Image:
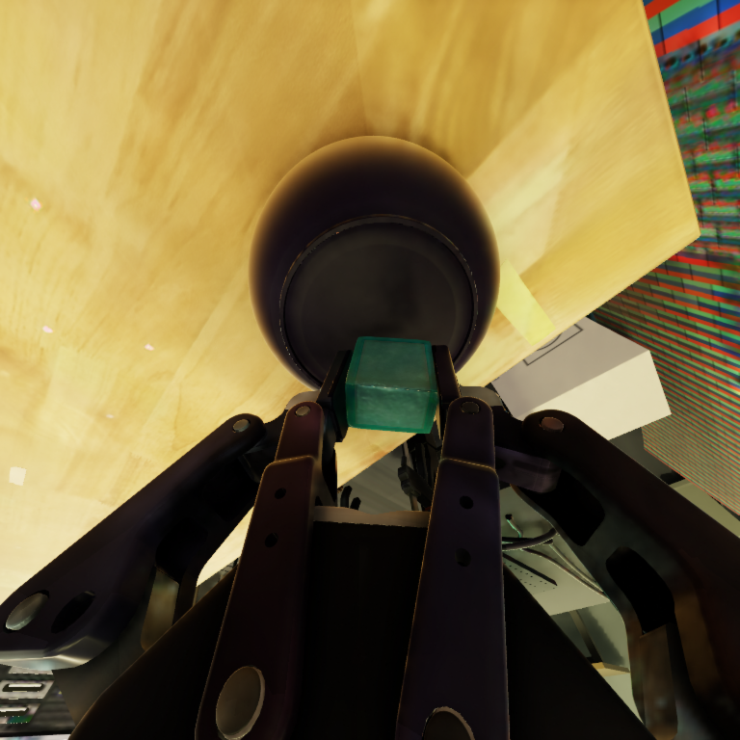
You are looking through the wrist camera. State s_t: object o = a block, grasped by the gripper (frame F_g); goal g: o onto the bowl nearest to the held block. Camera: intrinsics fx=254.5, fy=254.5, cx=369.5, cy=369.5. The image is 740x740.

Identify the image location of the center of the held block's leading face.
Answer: (392, 360)
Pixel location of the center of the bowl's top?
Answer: (379, 328)
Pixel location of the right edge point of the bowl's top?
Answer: (472, 308)
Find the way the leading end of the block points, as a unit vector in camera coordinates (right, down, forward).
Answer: [0.10, -0.58, 0.80]
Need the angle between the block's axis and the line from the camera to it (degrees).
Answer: 34°
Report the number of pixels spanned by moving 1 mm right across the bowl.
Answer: 1.9
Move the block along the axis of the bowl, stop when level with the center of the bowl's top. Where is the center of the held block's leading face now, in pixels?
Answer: (388, 338)
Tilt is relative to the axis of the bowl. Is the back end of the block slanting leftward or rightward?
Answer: It slants leftward.
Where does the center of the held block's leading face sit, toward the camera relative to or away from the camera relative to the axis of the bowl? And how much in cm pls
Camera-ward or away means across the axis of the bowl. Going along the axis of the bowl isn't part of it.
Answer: away, 0.7 cm
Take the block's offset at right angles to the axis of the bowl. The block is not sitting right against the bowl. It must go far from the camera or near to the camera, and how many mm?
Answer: Near to the camera, by 7 mm.
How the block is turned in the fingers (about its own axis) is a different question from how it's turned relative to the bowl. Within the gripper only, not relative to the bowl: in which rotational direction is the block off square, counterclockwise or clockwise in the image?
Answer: Clockwise
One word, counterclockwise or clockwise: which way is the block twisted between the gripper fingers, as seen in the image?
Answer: clockwise
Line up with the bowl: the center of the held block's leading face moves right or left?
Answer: left
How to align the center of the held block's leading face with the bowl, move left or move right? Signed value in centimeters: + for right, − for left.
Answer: -0.4
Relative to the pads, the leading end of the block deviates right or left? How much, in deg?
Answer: left, 1°
